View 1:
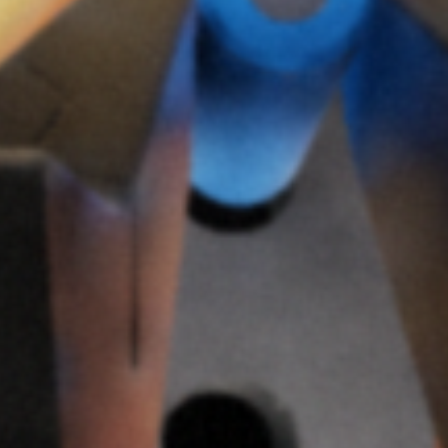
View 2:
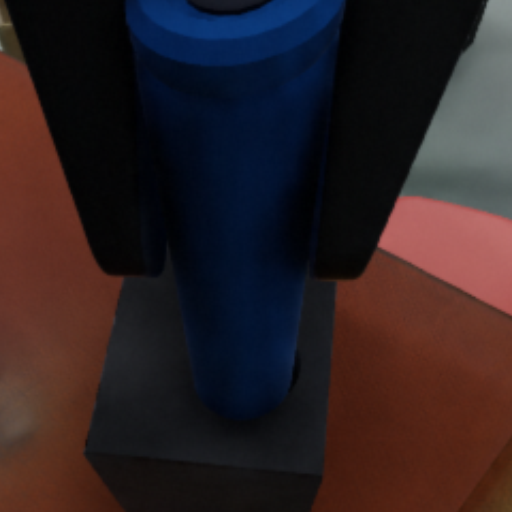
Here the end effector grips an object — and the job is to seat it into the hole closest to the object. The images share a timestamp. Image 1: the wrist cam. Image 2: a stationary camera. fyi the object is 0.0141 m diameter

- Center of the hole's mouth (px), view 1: (231, 171)
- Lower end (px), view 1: (239, 148)
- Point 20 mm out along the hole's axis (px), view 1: (244, 124)
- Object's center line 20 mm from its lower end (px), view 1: (254, 97)
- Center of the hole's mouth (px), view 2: (250, 363)
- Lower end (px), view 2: (242, 379)
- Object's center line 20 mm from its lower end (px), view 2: (240, 289)
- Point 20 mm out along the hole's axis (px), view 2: (251, 271)
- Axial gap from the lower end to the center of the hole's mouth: 0.2 mm
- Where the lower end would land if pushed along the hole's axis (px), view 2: (242, 379)
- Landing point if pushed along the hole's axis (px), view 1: (238, 148)
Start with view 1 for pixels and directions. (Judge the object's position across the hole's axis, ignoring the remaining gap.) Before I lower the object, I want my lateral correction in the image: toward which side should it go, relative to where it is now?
The left.
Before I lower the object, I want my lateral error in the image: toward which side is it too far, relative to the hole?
The right.
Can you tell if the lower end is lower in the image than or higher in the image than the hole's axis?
Higher
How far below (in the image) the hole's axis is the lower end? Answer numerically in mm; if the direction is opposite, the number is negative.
-2.8
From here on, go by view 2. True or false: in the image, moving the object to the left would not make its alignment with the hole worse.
False
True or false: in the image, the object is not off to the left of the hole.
False
